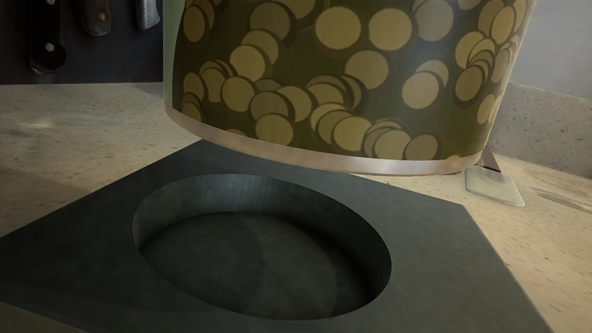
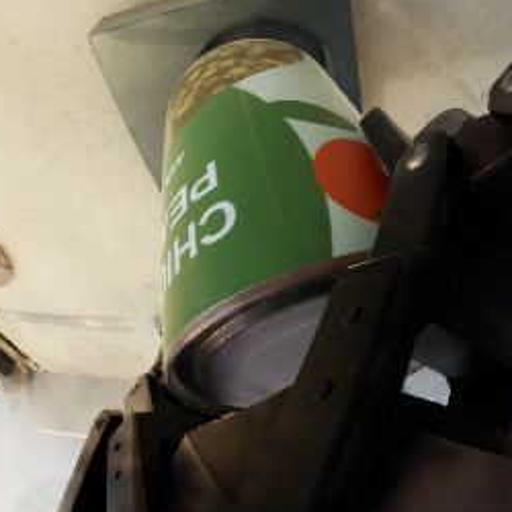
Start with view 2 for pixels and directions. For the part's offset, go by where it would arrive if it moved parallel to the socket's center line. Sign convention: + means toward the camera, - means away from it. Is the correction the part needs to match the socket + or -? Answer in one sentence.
The correction is -.

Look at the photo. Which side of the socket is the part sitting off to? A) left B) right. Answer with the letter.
A

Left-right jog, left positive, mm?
-8.0 mm

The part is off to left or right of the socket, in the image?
Left

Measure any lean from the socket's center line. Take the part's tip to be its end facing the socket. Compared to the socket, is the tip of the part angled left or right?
Left.

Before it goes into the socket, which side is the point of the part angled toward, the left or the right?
It's angled toward the left.

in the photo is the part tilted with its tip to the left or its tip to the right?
left

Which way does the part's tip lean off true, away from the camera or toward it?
Away

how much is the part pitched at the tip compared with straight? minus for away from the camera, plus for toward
-3°

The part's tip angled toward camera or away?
away
